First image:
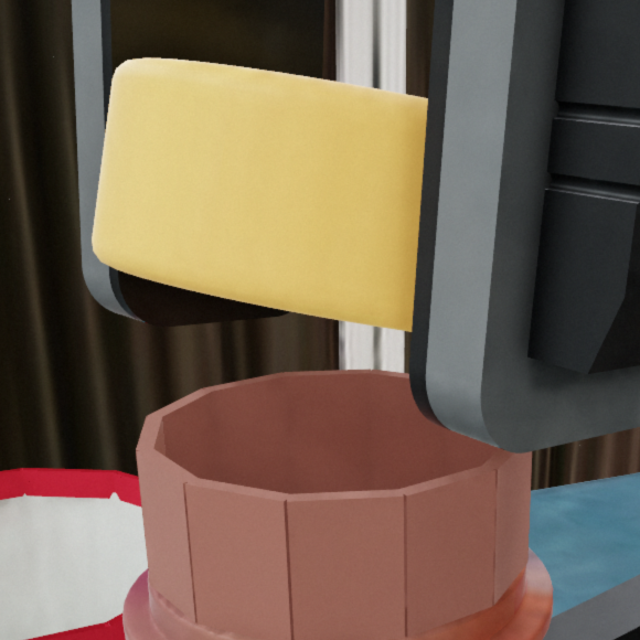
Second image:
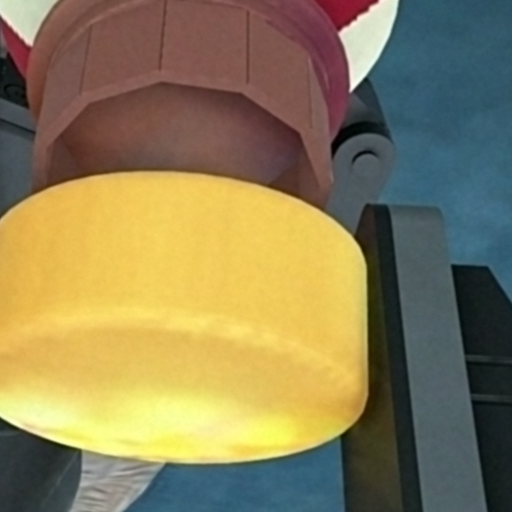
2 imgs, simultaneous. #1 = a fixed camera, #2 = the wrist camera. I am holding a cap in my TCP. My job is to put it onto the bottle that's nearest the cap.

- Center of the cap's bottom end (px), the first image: [326, 309]
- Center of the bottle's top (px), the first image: [336, 422]
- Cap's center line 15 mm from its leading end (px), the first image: [357, 119]
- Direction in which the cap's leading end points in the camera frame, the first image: [-0.18, 0.95, 0.24]
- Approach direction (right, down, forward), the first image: [-0.01, 0.91, 0.41]
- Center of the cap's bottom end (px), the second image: [177, 259]
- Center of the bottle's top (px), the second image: [178, 195]
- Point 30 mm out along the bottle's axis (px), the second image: [158, 428]
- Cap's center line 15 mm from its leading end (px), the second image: [168, 396]
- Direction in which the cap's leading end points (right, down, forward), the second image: [0.08, -0.91, 0.42]
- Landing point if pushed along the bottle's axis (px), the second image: [183, 193]
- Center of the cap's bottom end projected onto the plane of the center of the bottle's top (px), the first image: [329, 421]

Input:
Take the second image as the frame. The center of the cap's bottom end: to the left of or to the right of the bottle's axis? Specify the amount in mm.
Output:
Right, 0.5 mm

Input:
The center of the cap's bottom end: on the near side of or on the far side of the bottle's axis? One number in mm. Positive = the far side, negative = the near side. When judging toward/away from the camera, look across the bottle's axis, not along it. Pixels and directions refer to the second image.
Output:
-0.4

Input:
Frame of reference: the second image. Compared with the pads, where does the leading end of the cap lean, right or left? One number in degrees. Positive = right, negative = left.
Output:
0

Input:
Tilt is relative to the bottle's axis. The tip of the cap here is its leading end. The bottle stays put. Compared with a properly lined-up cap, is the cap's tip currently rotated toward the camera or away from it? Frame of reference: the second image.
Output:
The tip is rotated 14° toward the camera.

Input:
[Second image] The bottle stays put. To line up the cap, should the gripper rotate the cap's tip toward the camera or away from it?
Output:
Rotate the tip 14° away from the camera.
